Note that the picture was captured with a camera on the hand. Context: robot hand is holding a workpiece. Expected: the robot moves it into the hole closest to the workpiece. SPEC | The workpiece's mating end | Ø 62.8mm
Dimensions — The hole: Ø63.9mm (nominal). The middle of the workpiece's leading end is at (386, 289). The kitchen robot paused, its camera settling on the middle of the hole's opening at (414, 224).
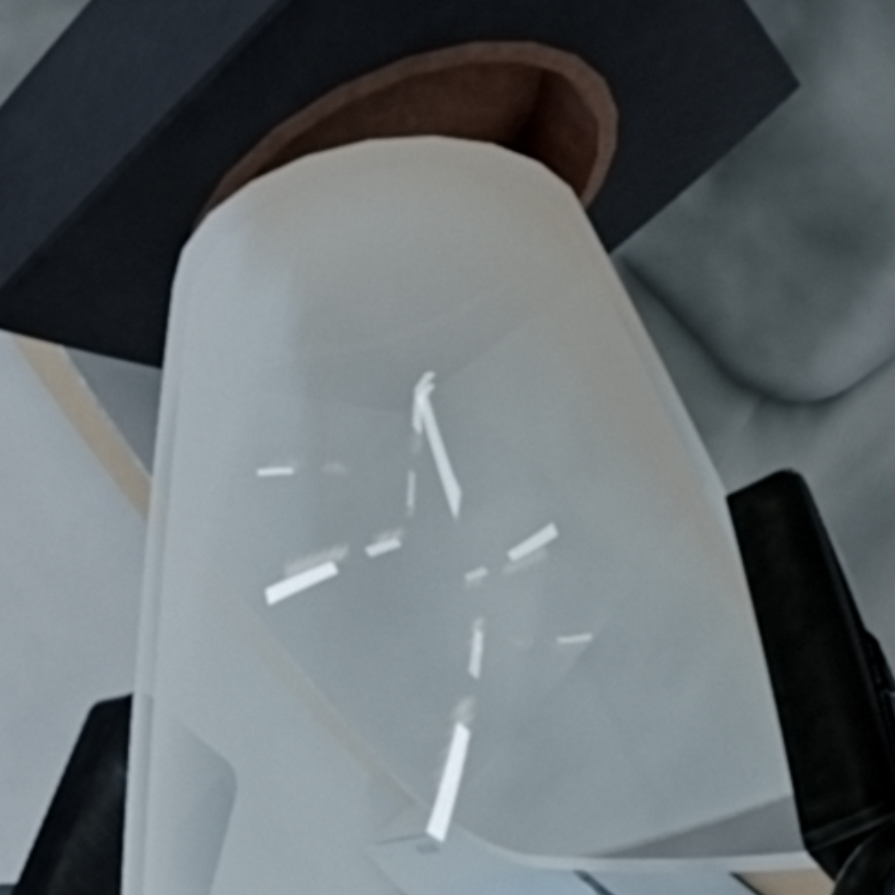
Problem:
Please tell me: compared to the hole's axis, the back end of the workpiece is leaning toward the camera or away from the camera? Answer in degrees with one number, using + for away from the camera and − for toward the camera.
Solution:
-8
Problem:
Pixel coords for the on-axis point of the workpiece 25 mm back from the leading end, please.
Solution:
(415, 442)
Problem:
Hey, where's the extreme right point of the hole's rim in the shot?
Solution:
(599, 127)
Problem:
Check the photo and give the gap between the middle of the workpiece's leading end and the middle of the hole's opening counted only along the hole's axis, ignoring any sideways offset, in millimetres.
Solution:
9.2
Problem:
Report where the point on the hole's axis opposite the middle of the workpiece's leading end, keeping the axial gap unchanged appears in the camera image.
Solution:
(439, 271)
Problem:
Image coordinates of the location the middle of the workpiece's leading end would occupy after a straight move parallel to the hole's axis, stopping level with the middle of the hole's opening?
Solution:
(363, 240)
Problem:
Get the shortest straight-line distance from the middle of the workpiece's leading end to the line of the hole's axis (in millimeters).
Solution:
8.2
